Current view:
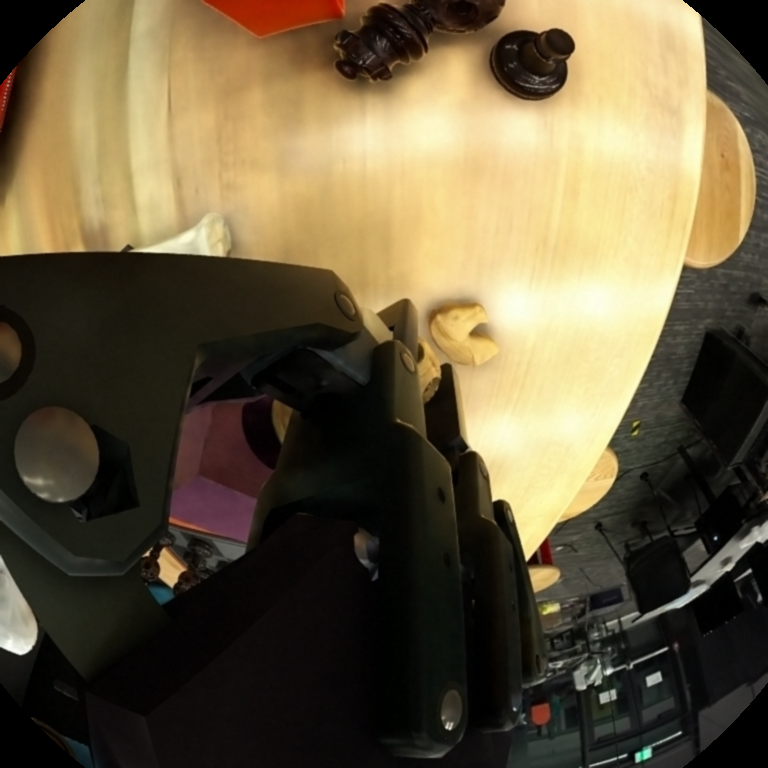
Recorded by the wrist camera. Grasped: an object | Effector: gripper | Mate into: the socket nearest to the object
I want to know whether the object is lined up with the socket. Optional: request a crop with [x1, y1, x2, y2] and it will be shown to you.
[150, 260, 500, 610]
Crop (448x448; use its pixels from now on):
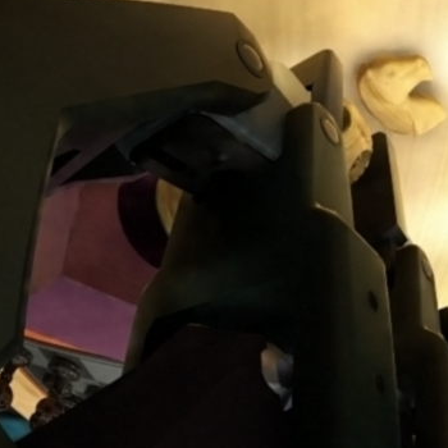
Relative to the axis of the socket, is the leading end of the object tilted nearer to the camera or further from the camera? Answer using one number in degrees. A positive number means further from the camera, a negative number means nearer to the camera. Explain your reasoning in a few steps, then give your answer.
If it were straight, the object would be seen about 52° from end-on
It's seen about 56° from end-on
Its tail end leans 56 - 52 = 4° further from the camera, so its leading end points nearer to the camera
Final answer: -4
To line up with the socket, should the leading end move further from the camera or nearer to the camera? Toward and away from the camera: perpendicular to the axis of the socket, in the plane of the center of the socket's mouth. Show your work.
Leading end at (191, 217), socket at (166, 218)
Gap along the axis ≈ 4.0 mm
Pushed straight in, it lands at (182, 222)
Its miss has a component of 12.2 px further from the camera
Scale that way ≈ 2.21 px/mm
Offset = 12.2 / 2.21 = 5.5 mm
Final answer: nearer
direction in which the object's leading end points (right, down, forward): [-0.83, 0.47, 0.31]
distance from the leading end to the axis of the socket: 6.4 mm
